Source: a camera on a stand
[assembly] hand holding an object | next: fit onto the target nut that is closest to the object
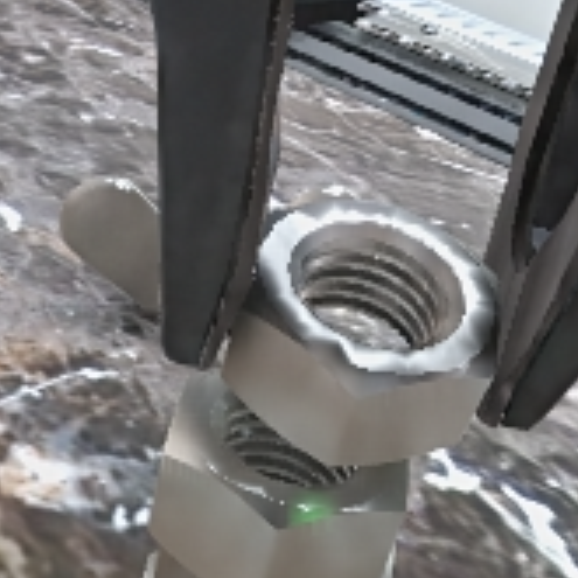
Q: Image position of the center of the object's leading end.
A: (345, 368)
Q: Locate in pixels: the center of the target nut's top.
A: (294, 429)
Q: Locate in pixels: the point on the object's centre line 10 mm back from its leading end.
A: (371, 298)
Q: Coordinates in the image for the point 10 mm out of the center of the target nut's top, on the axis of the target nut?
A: (318, 346)
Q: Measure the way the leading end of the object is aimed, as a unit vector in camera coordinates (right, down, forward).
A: [-0.21, 0.71, 0.68]
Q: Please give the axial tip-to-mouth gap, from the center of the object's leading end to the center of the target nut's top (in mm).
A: 5.7 mm
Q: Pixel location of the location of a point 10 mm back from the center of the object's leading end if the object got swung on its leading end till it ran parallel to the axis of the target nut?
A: (371, 282)
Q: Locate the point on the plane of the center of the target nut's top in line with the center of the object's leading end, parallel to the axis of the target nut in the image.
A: (332, 413)
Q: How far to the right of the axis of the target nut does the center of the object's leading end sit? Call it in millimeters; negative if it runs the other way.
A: 3.1
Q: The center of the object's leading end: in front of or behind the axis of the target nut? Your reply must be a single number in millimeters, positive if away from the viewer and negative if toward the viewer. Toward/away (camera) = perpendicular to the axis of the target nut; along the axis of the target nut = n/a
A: 4.6
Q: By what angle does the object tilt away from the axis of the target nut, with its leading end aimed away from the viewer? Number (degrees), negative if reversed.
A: 15
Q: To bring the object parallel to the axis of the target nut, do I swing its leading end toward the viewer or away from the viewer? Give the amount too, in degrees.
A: toward, 15°
